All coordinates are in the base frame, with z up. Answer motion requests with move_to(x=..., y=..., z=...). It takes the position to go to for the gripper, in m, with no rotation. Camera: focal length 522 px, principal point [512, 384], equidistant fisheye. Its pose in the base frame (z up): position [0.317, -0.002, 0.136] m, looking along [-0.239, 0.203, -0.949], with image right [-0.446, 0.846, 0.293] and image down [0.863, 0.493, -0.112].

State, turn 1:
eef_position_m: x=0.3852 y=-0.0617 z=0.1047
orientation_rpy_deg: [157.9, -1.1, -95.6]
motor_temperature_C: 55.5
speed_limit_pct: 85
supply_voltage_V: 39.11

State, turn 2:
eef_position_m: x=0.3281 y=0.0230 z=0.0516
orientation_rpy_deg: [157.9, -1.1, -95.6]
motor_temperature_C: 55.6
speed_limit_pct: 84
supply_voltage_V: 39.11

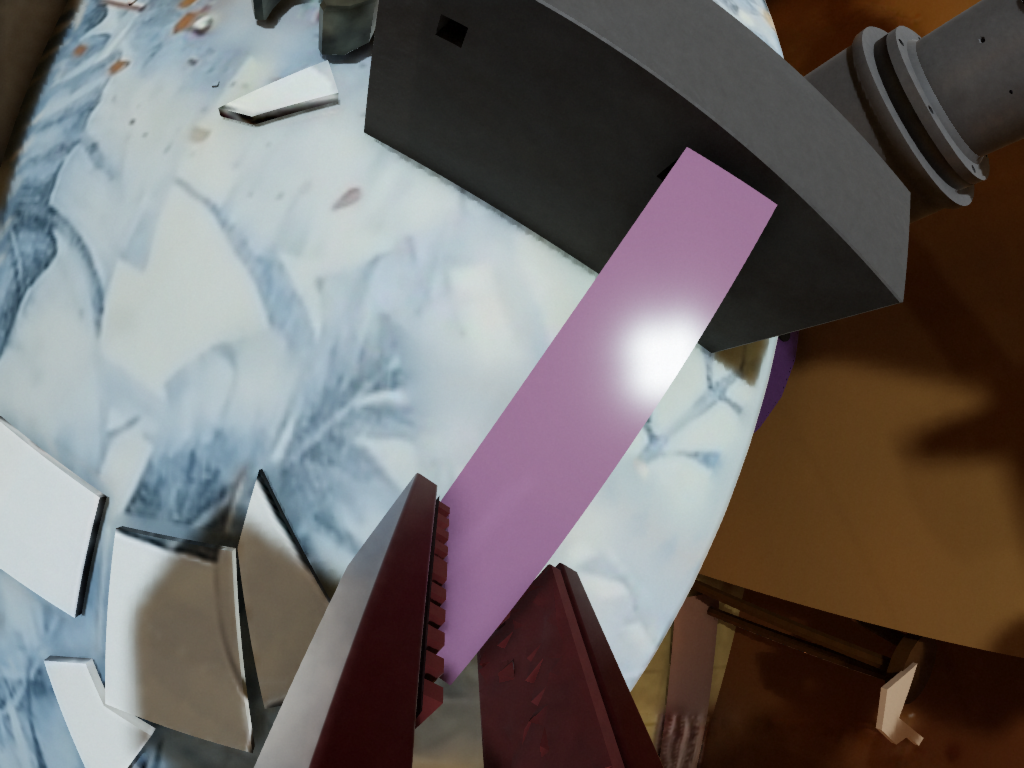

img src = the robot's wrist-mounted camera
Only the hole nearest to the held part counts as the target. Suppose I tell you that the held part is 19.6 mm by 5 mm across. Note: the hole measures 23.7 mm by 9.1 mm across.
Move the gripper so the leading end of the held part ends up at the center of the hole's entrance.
move_to(x=0.3215, y=0.0272, z=0.0374)
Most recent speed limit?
84%
